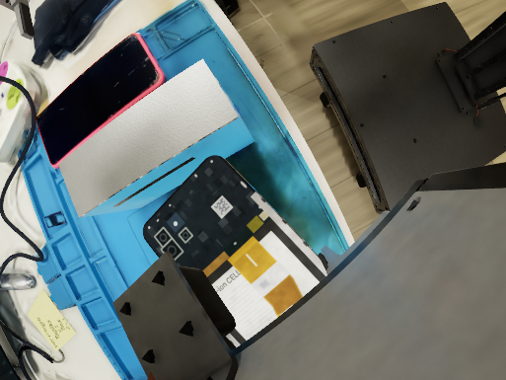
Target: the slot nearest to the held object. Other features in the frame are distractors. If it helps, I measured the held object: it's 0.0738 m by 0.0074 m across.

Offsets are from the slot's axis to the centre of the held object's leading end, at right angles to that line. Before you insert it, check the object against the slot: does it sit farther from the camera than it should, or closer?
Closer

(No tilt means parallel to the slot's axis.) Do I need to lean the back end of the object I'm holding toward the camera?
No.

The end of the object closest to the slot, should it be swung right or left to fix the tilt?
It should be swung right.

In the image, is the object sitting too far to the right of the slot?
Yes
